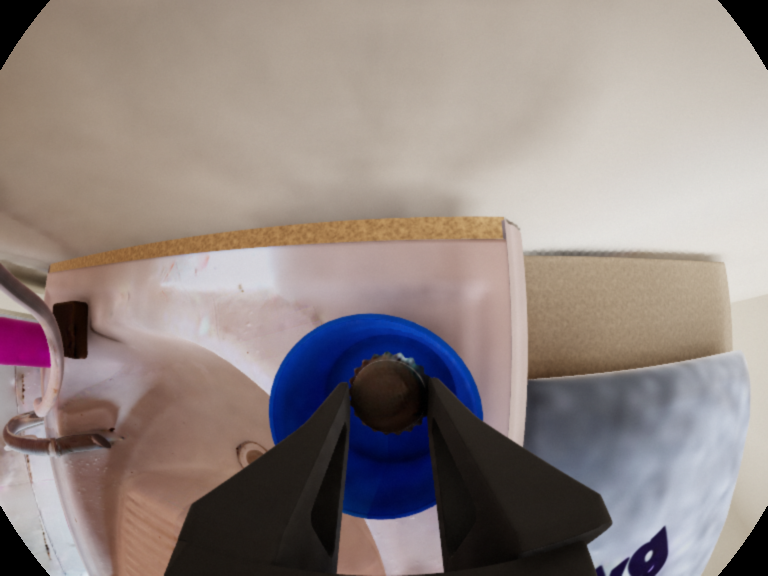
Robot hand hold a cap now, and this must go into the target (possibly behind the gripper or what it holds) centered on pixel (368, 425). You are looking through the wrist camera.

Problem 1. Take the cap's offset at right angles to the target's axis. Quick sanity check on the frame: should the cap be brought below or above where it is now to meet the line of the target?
Below

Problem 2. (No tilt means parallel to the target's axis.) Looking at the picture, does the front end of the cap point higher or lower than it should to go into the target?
higher

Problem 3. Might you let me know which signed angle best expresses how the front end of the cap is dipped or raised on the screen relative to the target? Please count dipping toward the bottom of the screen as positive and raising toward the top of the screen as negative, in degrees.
-4°

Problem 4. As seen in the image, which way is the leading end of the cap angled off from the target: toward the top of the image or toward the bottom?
top

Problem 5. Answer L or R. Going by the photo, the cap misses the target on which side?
R
